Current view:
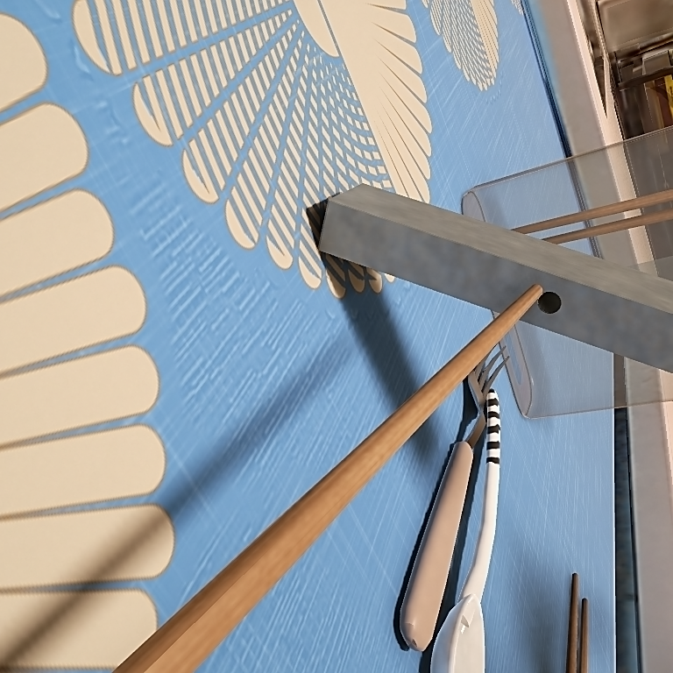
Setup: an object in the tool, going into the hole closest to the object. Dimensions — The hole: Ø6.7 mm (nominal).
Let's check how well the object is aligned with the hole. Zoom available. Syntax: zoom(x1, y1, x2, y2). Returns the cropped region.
zoom(490, 240, 600, 350)
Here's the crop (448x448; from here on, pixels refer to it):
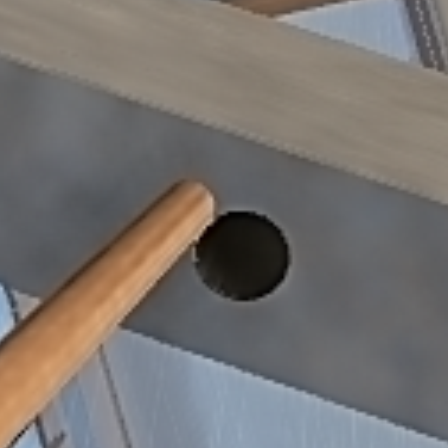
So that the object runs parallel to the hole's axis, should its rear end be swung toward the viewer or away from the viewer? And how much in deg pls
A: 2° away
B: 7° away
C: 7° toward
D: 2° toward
C
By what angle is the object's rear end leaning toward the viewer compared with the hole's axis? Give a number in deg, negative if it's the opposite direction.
-7
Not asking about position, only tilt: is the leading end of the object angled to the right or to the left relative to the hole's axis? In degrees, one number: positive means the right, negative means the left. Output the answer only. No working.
9
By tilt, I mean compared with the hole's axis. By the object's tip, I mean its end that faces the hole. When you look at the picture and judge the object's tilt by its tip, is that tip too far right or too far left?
The tip is too far right.
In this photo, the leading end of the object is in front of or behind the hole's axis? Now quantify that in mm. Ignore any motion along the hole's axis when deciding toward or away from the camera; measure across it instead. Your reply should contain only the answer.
In front, 4.0 mm
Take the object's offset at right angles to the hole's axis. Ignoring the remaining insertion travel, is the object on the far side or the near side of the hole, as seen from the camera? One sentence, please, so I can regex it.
It is on the near side.
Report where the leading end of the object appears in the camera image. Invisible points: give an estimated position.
(193, 200)
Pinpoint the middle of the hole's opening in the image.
(241, 256)
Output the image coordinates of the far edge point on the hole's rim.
(223, 298)
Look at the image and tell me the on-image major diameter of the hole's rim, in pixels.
97 px
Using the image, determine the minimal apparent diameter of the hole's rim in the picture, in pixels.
89 px
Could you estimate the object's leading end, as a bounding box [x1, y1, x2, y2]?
[167, 175, 218, 225]
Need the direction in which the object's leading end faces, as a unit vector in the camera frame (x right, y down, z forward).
[0.54, -0.38, 0.76]
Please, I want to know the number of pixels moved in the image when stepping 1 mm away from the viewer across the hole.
13.4
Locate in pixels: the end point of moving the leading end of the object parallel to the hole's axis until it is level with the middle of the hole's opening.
(201, 183)
